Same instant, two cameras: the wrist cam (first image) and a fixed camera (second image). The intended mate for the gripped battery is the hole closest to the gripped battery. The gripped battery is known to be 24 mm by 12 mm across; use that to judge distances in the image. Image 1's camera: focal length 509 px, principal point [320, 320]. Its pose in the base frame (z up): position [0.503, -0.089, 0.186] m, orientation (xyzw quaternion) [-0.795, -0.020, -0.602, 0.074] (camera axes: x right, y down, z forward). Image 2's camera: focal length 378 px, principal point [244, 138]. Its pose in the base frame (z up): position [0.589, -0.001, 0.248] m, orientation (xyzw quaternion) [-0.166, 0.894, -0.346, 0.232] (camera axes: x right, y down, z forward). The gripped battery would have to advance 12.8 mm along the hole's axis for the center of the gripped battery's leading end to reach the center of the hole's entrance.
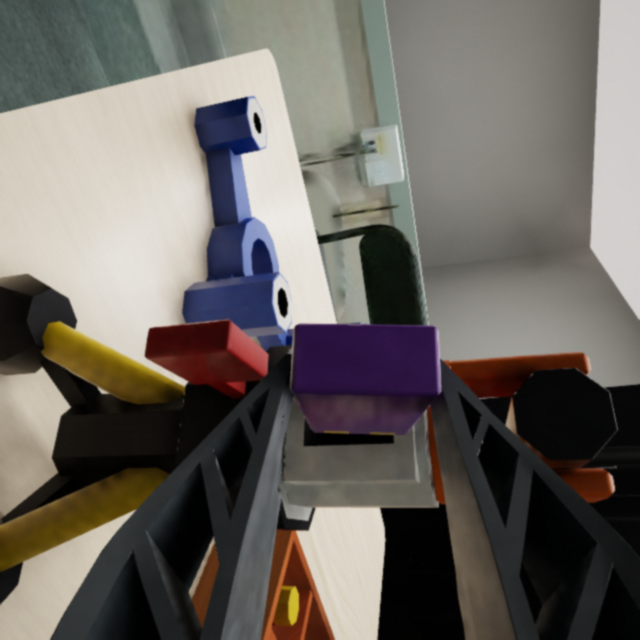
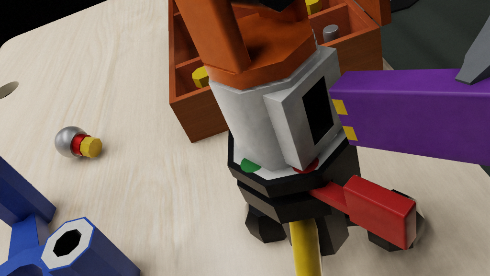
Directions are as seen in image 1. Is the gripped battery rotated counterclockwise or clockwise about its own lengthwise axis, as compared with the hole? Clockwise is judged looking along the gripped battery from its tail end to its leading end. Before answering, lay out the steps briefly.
Across its leading end, its midline runs from [311, 408] to [407, 411]
Matched to the hole, that would run from [311, 410] to [407, 410]
So it's rolled about 2° clockwise
Final answer: Clockwise
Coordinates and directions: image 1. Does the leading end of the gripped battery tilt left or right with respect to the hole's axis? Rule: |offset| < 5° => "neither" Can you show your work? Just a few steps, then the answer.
Leading end at [359, 410]
30 mm back along its center line: [362, 383]
If it were straight, that would be at [327, 376]
The difference has a component of 33.7 px right
At about 4.95 px/mm, that's 33.7 / 4.95 = 6.8 mm
Its tail end leans asin(6.8 / 30) = 13° that way, so its leading end points left
Final answer: Left
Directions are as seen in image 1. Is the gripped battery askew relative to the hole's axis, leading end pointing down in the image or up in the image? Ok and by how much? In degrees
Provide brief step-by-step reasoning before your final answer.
Leading end at [359, 410]
30 mm back along its center line: [362, 383]
If it were straight, that would be at [327, 376]
The difference has a component of 8.9 px down in the image
At about 4.9 px/mm, that's 8.9 / 4.9 = 1.8 mm
Its tail end leans asin(1.8 / 30) = 3° that way, so its leading end points up in the image
Final answer: Up, 3°
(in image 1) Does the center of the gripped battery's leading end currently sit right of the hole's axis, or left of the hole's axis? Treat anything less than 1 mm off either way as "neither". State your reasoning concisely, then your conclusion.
Leading end at [359, 410], hole at [347, 420]
Gap along the axis ≈ 12.8 mm
Pushed straight in, it lands at [369, 420]
Its miss has a component of 21.8 px right
Scale that way ≈ 3.57 px/mm
Offset = 21.8 / 3.57 = 6.1 mm
Final answer: Right
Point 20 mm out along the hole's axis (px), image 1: [328, 403]
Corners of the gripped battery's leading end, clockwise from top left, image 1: [312, 385], [407, 387], [408, 435], [310, 433]
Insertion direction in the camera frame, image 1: [0.28, 0.38, 0.88]
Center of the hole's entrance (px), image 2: [319, 112]
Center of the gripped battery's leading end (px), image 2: [346, 109]
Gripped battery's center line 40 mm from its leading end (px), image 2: [475, 117]
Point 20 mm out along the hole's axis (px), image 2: [366, 128]
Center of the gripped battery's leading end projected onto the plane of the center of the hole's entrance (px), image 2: [316, 99]
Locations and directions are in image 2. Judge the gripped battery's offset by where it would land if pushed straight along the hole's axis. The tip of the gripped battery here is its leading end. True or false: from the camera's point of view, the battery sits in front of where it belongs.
True
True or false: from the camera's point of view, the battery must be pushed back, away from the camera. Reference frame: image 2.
True
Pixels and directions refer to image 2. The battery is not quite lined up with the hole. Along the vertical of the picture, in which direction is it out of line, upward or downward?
Upward
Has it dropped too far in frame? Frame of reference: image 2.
No
